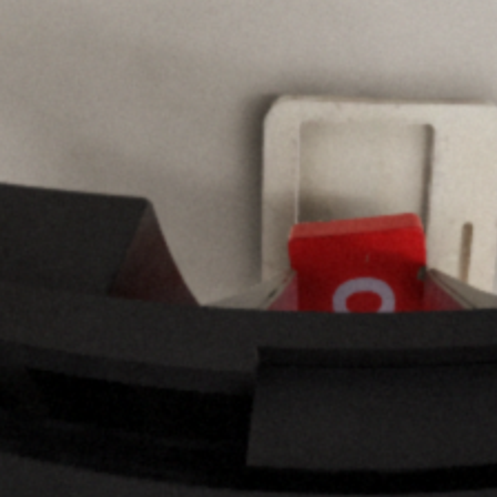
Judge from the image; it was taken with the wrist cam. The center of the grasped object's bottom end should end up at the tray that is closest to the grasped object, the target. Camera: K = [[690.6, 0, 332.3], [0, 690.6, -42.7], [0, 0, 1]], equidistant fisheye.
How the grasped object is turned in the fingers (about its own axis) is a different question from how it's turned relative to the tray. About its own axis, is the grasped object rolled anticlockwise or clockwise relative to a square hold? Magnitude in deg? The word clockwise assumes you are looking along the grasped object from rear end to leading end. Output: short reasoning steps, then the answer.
Across its leading end, its midline runs from (297, 280) to (424, 268)
Square in the fingers, that would run from (297, 274) to (425, 274)
So it's rolled about 6° anticlockwise
Answer: 6° anticlockwise

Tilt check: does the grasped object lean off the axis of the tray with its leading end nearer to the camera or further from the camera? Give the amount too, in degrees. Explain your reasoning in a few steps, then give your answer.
Leading end at (361, 275)
10 mm back along its center line: (361, 294)
If it were straight, that would be at (362, 294)
The difference has a component of 0.1 px further from the camera
At about 3.64 px/mm, that's 0.1 / 3.64 = 0.0 mm
Its rear end leans asin(0.0 / 10) = 0° that way
Answer: 0°

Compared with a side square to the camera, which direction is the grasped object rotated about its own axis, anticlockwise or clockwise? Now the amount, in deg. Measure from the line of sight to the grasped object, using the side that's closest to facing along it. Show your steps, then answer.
Across its leading end, its midline runs from (297, 280) to (424, 268)
Square to the camera, that would run from (297, 277) to (425, 272)
So it's rolled about 4° anticlockwise
Answer: 4° anticlockwise

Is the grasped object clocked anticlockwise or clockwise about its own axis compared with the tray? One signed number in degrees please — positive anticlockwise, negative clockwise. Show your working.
Across its leading end, its midline runs from (297, 280) to (424, 268)
Matched to the tray, that would run from (297, 273) to (424, 276)
So it's rolled about 8° anticlockwise
Answer: 8

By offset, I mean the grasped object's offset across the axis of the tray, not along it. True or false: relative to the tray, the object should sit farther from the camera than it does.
False

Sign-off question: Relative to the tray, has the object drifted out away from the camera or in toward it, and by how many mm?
Out away from the camera, 2.7 mm

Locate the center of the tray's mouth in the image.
(361, 249)

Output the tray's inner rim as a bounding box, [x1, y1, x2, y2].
[292, 119, 436, 358]

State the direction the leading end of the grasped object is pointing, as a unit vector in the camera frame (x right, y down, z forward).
[0.03, -0.01, 1.00]

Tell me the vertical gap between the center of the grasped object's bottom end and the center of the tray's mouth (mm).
10.2

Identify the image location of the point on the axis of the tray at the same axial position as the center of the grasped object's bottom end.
(362, 266)

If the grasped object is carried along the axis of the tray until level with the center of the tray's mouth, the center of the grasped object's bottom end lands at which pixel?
(360, 258)
